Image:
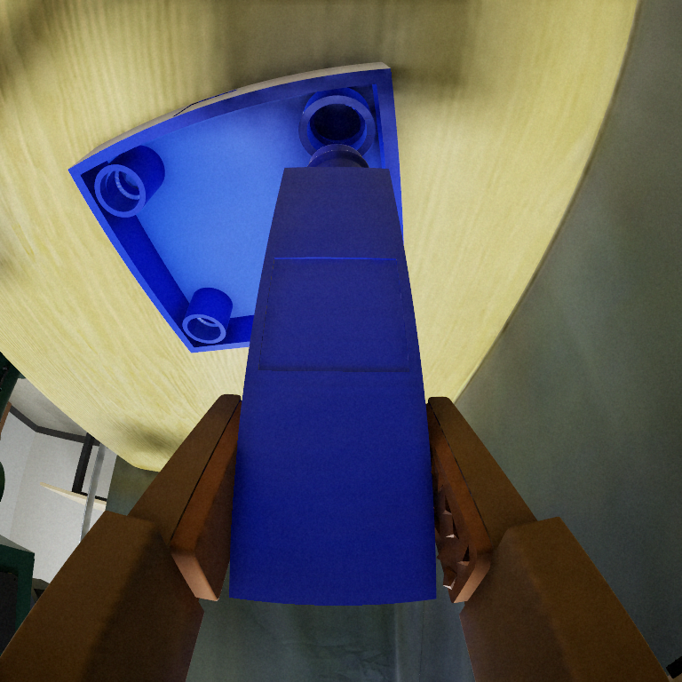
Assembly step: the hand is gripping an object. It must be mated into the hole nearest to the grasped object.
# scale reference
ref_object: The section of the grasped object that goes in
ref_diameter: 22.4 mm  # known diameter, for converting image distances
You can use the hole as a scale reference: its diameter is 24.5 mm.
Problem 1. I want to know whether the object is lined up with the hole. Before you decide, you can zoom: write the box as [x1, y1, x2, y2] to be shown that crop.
[150, 60, 520, 430]
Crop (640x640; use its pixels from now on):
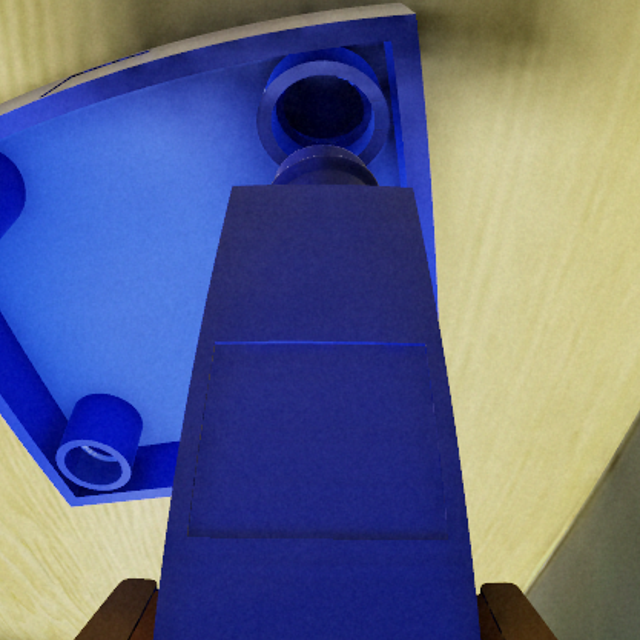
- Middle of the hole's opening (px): [322, 122]
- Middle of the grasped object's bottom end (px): [322, 184]
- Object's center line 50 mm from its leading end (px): [319, 355]
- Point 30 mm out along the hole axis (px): [322, 164]
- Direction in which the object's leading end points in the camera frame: [0.00, -0.87, 0.50]
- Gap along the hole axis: 23.7 mm
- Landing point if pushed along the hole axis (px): [322, 148]
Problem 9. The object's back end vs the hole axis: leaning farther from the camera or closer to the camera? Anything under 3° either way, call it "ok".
Farther
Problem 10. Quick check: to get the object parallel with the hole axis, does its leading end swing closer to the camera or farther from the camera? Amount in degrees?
Farther, 8°
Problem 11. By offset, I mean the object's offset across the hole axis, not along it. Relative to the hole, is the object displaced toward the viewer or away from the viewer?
Away from the viewer
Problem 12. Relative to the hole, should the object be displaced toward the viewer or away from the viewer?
Toward the viewer
